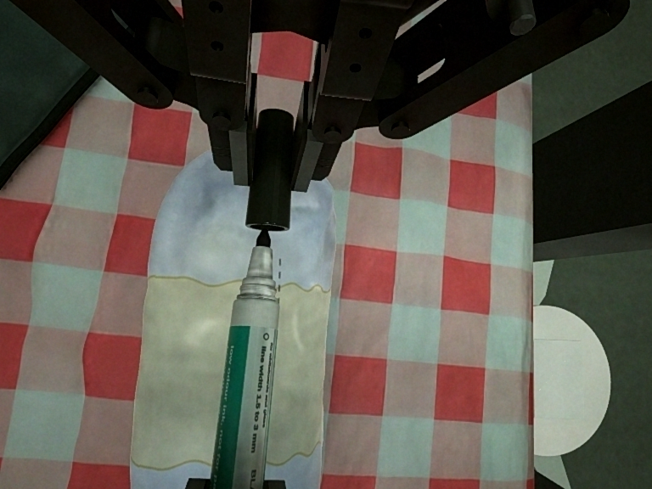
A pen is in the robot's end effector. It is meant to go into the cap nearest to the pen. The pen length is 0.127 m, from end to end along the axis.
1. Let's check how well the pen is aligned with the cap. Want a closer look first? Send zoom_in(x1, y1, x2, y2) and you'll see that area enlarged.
zoom_in(200, 190, 300, 290)
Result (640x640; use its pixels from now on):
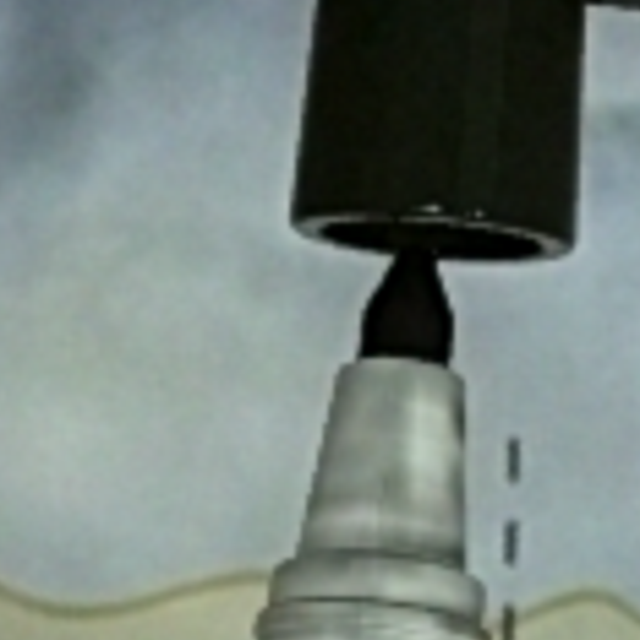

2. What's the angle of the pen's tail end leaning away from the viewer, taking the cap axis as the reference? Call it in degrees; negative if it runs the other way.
-11

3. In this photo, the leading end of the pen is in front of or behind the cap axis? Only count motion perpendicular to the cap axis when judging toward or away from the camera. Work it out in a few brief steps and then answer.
Leading end at (416, 249), cap at (433, 240)
Gap along the axis ≈ 1.1 mm
Pushed straight in, it lands at (418, 229)
Its miss has a component of 9.9 px toward the viewer
Scale that way ≈ 2.81 px/mm
Offset = 9.9 / 2.81 = 3.5 mm
=> in front

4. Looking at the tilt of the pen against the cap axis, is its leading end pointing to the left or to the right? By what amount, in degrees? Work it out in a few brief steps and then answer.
Leading end at (416, 249)
20 mm back along its center line: (378, 596)
If it were straight, that would be at (387, 605)
The difference has a component of 9.8 px to the left
At about 18.69 px/mm, that's 9.8 / 18.69 = 0.5 mm
Its tail end leans asin(0.5 / 20) = 1° that way, so its leading end points to the right
=> 1° right

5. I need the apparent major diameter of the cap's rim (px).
224

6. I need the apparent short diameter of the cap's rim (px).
35

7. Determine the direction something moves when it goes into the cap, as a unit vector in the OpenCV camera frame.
[0.06, -0.99, 0.13]
